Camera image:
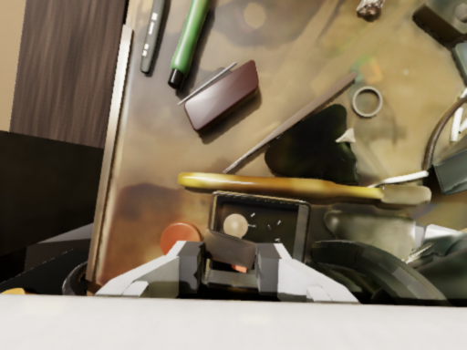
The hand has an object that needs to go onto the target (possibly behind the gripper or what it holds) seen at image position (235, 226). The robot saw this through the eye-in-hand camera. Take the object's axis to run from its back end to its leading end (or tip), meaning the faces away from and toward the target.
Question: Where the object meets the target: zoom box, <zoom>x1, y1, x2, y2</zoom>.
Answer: <zoom>170, 190, 270, 290</zoom>
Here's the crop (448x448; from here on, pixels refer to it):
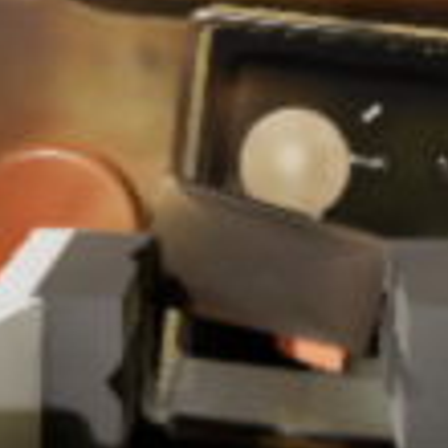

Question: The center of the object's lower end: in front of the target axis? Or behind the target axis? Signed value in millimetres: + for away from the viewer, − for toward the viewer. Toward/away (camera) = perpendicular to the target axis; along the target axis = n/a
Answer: -0.1

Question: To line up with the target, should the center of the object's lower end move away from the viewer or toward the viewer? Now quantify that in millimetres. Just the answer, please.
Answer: 0.1 mm away

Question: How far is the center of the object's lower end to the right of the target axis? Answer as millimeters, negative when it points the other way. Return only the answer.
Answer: -3.8

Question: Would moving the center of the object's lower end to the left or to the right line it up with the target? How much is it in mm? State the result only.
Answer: 3.8 mm right

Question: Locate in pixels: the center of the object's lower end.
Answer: (268, 260)

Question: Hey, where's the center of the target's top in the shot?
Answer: (295, 165)

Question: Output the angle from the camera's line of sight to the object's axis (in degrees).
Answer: 29

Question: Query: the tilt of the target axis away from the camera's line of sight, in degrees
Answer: 21

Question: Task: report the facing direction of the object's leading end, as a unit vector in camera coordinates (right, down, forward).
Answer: [0.00, -0.04, 1.00]

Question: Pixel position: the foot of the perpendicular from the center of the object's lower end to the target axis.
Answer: (297, 262)

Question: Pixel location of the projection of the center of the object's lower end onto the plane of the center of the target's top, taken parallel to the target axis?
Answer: (274, 164)
